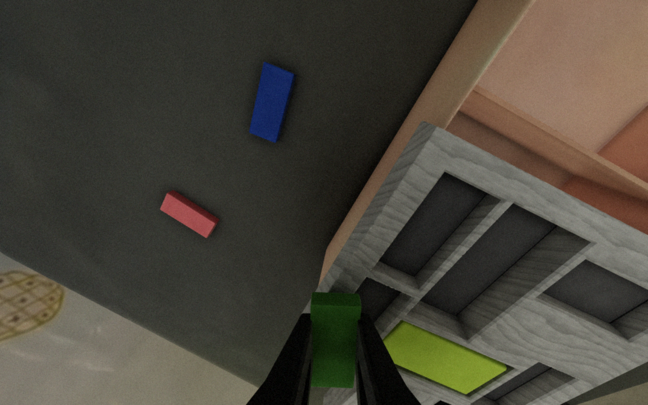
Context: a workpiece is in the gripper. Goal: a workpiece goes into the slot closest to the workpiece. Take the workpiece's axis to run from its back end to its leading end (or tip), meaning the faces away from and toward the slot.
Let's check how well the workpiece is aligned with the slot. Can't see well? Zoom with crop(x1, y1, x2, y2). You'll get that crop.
crop(260, 175, 490, 405)
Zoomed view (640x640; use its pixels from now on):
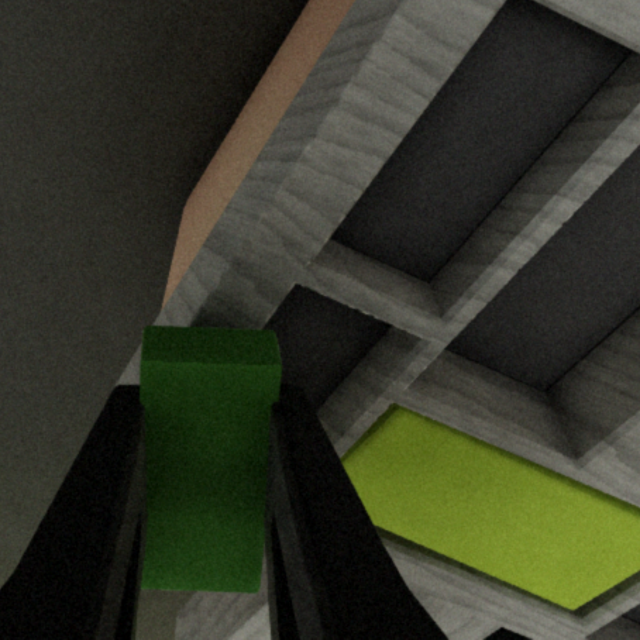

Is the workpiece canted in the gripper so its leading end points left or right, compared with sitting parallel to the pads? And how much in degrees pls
Left, 1.6°

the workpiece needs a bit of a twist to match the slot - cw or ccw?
cw

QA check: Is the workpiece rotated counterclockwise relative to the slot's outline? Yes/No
Yes

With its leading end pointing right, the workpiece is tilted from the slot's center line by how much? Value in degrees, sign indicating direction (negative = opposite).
-5.9

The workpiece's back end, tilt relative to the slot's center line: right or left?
Right

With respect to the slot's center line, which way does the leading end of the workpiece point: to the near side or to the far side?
Far side

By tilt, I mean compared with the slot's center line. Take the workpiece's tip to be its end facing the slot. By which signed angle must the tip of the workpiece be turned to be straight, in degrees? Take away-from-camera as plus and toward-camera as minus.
-7.8°

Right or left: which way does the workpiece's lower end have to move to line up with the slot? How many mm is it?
Right, 13 mm

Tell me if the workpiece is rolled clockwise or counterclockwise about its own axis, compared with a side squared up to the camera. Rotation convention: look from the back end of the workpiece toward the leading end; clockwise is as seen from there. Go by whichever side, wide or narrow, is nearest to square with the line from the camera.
Clockwise

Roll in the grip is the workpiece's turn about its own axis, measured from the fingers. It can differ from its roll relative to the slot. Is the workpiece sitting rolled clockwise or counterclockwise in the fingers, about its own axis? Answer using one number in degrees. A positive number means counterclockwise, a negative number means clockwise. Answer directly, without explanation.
-1.7
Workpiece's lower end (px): (203, 441)
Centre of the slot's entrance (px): (285, 404)
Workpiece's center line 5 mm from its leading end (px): (203, 470)
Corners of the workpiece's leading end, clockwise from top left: (143, 322), (276, 327), (255, 546), (139, 542)
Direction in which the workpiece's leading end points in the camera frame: [0.01, -0.30, 0.95]
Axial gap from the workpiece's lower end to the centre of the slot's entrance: 8 mm
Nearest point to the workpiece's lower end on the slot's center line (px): (287, 450)
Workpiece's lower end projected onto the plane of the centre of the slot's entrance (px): (206, 397)
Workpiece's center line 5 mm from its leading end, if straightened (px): (200, 473)
